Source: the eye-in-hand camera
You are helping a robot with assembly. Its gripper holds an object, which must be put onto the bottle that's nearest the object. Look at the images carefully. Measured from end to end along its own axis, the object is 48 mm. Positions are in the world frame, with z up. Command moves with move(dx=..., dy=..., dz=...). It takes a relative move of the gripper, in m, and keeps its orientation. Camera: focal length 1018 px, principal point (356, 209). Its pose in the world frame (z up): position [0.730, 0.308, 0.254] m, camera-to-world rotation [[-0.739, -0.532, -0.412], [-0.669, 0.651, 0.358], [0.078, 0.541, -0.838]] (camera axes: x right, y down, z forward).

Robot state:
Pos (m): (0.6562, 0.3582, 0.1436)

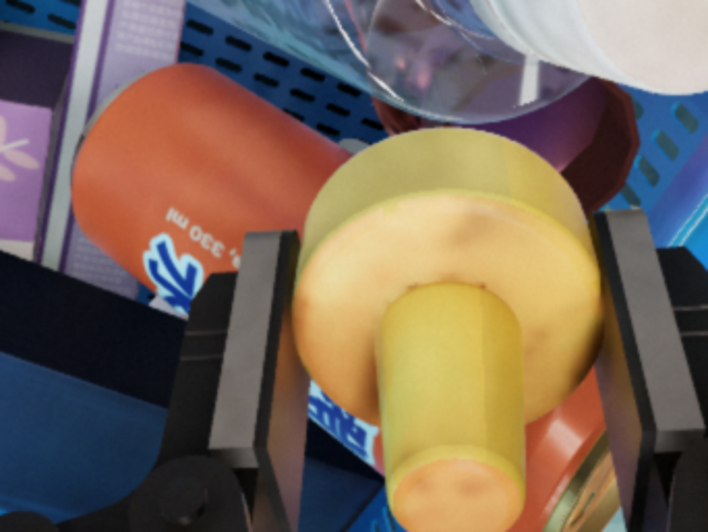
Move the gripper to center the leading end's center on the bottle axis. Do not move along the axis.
move(dx=-0.0154, dy=-0.0131, dz=0.0000)
